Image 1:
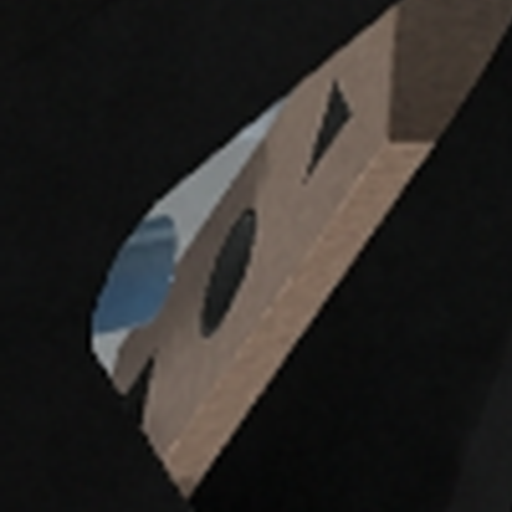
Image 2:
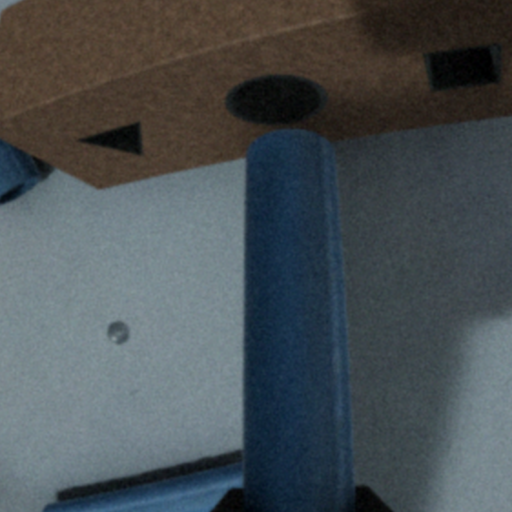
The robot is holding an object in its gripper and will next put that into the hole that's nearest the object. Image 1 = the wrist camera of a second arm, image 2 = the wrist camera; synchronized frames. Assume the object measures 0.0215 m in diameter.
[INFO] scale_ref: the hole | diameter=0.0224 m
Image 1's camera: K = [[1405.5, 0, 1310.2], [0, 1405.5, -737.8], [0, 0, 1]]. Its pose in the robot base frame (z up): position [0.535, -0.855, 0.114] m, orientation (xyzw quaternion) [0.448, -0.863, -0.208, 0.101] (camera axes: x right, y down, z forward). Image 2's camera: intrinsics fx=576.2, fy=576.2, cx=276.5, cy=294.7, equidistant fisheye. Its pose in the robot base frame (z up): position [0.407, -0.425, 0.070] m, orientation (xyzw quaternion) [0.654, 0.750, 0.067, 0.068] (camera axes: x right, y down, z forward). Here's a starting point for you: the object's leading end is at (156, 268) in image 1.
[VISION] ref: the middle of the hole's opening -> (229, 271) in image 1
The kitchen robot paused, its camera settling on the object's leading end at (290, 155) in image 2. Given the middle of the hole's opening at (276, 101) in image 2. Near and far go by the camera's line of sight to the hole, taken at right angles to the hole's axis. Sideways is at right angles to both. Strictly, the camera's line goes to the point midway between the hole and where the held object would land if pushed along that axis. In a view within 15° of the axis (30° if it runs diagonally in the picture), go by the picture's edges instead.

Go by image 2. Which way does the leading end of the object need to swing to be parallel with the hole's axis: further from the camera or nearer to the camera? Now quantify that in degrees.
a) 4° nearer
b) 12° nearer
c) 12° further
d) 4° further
b
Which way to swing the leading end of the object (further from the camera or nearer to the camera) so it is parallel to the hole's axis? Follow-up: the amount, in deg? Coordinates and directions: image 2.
Nearer, 12°
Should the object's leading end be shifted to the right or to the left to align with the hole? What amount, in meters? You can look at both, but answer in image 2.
Left, 0.0027 m
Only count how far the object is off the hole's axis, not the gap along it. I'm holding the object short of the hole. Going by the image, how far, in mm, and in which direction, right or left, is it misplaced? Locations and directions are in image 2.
2.7 mm, right
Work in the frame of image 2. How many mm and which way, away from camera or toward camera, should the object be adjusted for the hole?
1.8 mm toward the camera.
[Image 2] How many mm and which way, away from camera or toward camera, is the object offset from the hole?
1.8 mm away from the camera.
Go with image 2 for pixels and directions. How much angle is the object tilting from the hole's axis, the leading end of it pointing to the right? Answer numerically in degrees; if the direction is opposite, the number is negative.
1
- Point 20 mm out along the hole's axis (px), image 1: (129, 273)
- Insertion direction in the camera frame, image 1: [0.67, 0.42, 0.61]
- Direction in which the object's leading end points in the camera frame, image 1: [0.59, 0.29, 0.75]
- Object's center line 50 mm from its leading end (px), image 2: (296, 356)
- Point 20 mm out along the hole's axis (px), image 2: (280, 175)
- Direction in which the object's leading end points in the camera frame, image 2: [-0.01, -0.92, 0.38]
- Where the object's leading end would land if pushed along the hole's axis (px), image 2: (287, 104)
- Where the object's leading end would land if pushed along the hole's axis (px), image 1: (226, 267)
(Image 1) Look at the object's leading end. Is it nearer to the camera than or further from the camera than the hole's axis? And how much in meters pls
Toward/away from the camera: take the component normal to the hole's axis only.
Further, 0.0032 m
